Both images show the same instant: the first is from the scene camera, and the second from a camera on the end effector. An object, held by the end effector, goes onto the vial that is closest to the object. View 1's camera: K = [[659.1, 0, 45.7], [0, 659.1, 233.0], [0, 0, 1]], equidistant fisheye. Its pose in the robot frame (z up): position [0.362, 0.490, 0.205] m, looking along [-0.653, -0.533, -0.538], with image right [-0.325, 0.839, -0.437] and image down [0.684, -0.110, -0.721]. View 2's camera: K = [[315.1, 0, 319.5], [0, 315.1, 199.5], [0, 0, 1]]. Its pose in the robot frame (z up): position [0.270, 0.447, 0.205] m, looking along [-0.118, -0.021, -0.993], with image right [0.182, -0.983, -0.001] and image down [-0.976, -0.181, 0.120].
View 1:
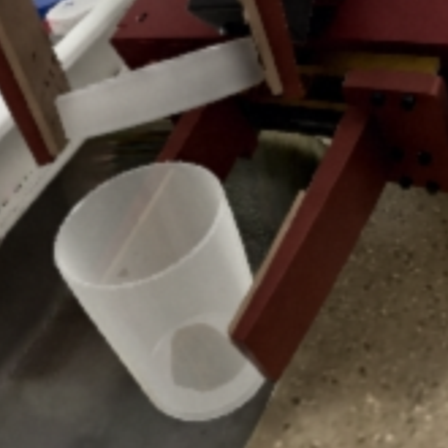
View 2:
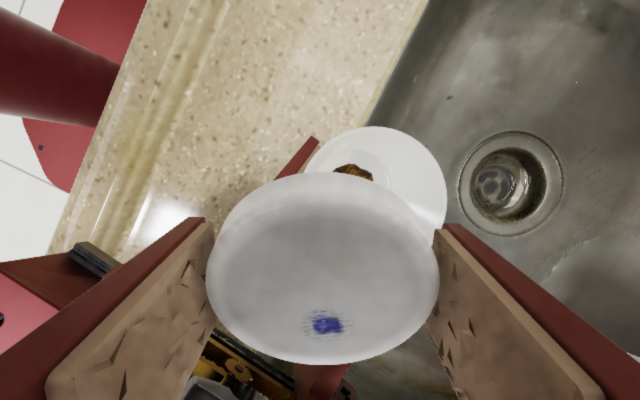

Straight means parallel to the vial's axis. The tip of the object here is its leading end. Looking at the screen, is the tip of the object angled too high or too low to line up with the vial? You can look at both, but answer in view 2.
Too high
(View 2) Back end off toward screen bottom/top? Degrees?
Toward screen bottom, 24°
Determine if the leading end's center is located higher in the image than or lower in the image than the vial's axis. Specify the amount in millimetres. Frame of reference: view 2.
lower, 10.7 mm
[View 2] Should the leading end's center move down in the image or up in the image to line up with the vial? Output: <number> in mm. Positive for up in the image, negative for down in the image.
10.7
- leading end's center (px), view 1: (166, 106)
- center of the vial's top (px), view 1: (135, 218)
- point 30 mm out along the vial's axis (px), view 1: (78, 104)
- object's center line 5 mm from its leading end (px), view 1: (158, 83)
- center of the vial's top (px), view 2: (372, 202)
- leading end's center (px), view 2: (322, 264)
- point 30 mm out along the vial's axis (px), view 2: (402, 225)
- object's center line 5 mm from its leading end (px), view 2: (322, 282)
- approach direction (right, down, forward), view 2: [0.00, -0.12, 0.99]
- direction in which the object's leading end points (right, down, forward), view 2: [0.01, -0.51, 0.86]
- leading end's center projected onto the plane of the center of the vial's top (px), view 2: (321, 242)
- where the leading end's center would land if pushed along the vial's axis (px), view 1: (194, 173)
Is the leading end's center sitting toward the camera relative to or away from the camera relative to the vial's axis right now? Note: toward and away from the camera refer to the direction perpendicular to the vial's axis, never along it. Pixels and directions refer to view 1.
away
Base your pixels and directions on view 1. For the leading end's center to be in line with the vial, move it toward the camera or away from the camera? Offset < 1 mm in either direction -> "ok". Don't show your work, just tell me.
toward
